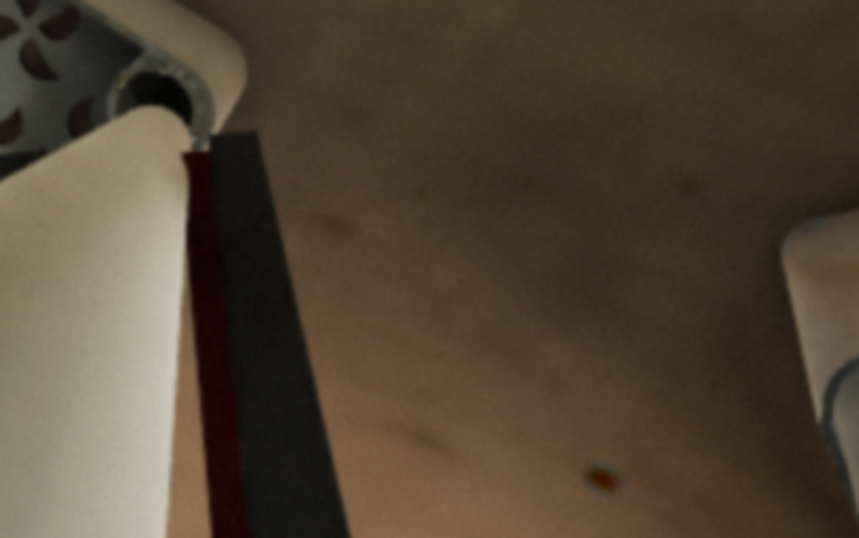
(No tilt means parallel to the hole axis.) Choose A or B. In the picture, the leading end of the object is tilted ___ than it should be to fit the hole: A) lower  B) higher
A
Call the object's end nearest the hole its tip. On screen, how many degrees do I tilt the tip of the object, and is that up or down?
15°, up
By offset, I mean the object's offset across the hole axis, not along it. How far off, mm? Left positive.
-2.7 mm
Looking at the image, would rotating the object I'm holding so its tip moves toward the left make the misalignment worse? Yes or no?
Yes
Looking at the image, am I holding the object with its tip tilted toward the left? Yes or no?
Yes
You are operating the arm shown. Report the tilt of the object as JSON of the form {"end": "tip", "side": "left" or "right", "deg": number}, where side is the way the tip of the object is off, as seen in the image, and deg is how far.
{"end": "tip", "side": "left", "deg": 13}
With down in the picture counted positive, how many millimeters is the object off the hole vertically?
2.4 mm
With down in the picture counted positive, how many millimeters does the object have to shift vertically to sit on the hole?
-2.4 mm
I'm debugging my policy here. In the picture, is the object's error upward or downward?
Downward
